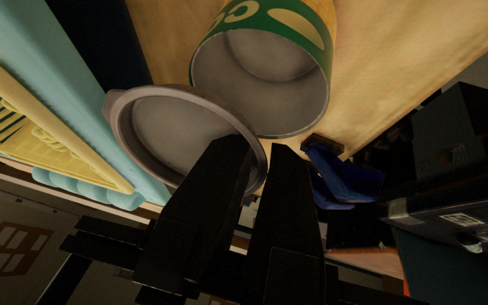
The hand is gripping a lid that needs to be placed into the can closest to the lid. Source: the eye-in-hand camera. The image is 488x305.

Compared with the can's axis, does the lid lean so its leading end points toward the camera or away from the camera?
away
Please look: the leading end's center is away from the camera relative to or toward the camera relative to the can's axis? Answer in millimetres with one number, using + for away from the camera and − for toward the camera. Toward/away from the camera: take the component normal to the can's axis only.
9
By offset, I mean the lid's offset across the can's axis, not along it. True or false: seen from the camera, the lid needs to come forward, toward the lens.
True
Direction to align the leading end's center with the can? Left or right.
right
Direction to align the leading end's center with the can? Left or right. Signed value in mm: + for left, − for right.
-17
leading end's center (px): (197, 143)
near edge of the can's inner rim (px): (286, 37)
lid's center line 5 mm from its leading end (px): (192, 151)
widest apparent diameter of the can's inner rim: 137 px
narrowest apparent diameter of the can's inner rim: 101 px
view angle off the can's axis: 47°
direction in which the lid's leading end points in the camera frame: [0.23, -0.75, 0.62]
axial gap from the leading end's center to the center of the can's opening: 30 mm
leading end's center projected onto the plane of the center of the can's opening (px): (219, 93)
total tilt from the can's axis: 11°
